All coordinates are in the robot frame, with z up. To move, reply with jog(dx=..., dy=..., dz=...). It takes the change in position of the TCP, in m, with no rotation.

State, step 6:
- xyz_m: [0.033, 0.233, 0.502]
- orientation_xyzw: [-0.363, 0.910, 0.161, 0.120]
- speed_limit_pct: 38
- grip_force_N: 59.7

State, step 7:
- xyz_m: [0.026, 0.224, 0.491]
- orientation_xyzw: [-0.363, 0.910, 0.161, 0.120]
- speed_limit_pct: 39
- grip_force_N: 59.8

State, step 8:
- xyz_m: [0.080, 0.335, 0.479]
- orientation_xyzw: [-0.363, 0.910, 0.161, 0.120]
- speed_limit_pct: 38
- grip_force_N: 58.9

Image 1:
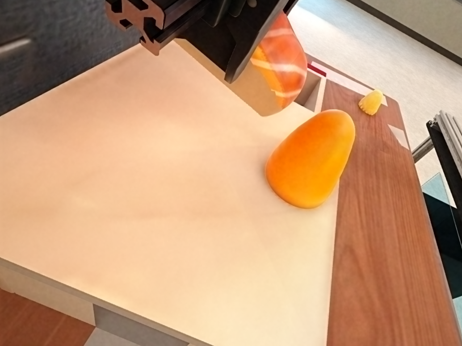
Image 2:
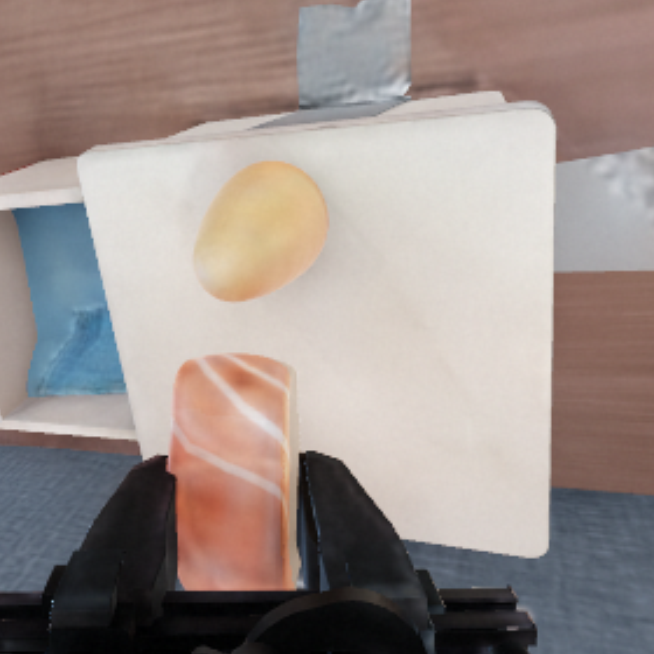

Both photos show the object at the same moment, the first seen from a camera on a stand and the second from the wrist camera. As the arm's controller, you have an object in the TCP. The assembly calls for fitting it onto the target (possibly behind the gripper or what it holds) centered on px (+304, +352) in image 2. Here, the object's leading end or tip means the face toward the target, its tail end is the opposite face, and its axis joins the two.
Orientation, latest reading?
[-0.363, 0.910, 0.161, 0.120]

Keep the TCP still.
jog(dx=0.000, dy=0.000, dz=0.000)

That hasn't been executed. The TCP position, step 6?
[0.033, 0.233, 0.502]

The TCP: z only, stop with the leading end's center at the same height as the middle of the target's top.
jog(dx=0.000, dy=0.000, dz=-0.044)
